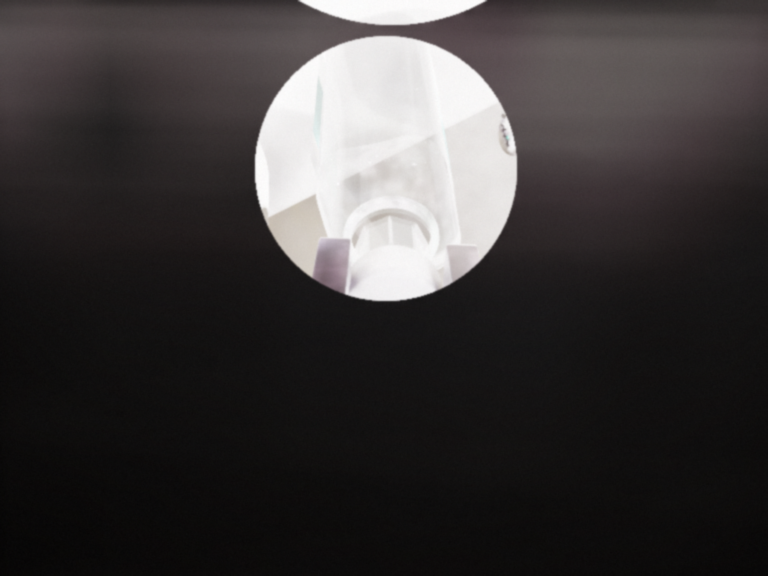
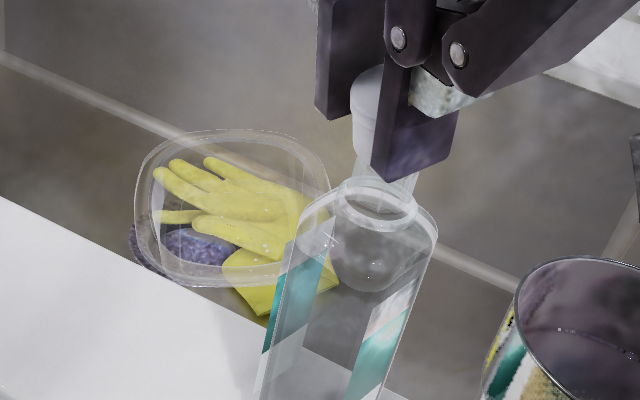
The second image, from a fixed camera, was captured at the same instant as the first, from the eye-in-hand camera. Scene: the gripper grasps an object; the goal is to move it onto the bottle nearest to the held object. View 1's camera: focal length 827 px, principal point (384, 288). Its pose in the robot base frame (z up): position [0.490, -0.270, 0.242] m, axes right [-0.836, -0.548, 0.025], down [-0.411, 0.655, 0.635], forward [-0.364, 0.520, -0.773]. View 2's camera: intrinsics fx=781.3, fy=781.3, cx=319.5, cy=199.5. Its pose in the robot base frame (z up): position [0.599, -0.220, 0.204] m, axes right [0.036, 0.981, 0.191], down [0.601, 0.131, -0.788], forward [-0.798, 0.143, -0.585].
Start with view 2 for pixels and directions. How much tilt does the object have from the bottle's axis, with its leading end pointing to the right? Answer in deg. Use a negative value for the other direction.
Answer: 12
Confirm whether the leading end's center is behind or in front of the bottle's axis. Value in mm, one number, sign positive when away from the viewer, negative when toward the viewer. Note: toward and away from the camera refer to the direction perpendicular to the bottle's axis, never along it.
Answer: -0.4
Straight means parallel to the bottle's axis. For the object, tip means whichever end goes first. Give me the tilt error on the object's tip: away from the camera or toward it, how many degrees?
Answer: Away from the camera, 15°
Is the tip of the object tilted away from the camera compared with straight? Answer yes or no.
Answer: yes
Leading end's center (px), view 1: (393, 292)
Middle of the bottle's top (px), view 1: (392, 272)
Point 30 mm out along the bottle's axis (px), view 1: (397, 359)
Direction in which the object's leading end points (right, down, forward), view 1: [0.00, -0.35, 0.94]
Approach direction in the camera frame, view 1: [-0.02, -0.63, 0.77]
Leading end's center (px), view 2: (394, 141)
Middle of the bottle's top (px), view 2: (388, 164)
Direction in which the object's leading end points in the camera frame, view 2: [0.07, 0.66, 0.75]
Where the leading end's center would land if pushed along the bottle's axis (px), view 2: (387, 165)
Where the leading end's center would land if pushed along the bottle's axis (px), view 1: (391, 270)
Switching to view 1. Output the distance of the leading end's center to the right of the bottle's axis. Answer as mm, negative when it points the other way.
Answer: -0.2
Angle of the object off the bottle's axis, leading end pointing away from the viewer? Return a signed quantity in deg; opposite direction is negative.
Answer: 19
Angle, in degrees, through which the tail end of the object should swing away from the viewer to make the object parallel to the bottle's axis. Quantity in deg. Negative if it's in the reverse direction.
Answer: 19
